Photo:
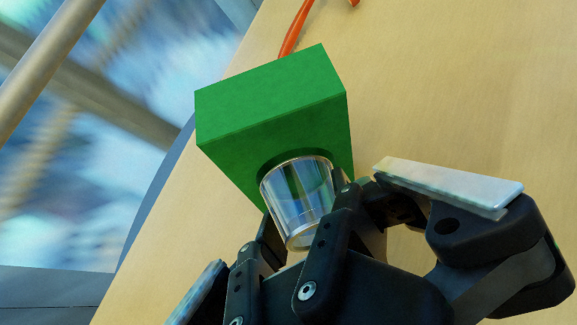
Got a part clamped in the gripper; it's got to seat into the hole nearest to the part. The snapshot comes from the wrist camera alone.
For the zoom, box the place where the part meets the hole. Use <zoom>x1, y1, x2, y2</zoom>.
<zoom>230, 110, 390, 270</zoom>
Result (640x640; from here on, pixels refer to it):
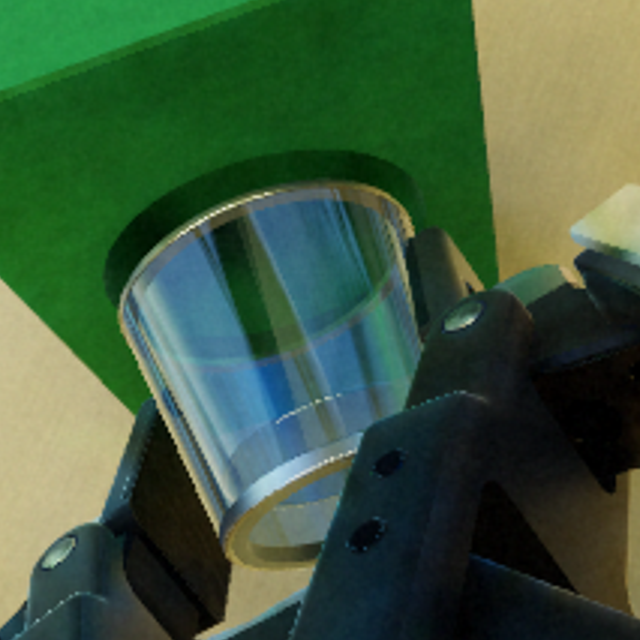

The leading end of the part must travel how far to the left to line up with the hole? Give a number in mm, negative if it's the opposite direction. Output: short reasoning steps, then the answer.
Leading end at (267, 280), hole at (267, 254)
Gap along the axis ≈ 4.7 mm
Pushed straight in, it lands at (261, 256)
Its miss has a component of 6.5 px to the left
Scale that way ≈ 6.11 px/mm
Offset = 6.5 / 6.11 = 1.1 mm
Final answer: -1.1

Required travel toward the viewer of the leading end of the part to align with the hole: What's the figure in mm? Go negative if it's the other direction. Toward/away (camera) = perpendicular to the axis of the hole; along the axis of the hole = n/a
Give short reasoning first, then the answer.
Leading end at (267, 280), hole at (267, 254)
Gap along the axis ≈ 4.7 mm
Pushed straight in, it lands at (261, 256)
Its miss has a component of 0.9 px away from the viewer
Scale that way ≈ 3.12 px/mm
Offset = 0.9 / 3.12 = 0.3 mm
Final answer: +0.3

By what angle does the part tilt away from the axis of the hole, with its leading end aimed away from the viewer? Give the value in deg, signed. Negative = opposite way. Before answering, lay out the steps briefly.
If it were straight, the part would be seen about 61° from end-on
It's seen about 58° from end-on
Its rear end leans 61 - 58 = 3° toward the viewer, so its leading end points away from the viewer
Final answer: +3

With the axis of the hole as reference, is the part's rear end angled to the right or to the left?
right

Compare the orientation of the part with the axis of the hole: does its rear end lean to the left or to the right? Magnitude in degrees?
5° right
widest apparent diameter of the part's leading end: 308 px
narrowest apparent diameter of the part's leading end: 164 px
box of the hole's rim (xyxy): [104, 149, 424, 337]
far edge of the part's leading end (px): (288, 350)
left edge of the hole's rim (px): (109, 299)
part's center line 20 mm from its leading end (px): (309, 386)
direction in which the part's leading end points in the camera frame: [-0.29, -0.75, 0.59]
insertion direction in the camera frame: [-0.22, -0.80, 0.55]
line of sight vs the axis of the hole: 59°
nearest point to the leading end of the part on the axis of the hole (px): (274, 278)
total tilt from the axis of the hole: 5°
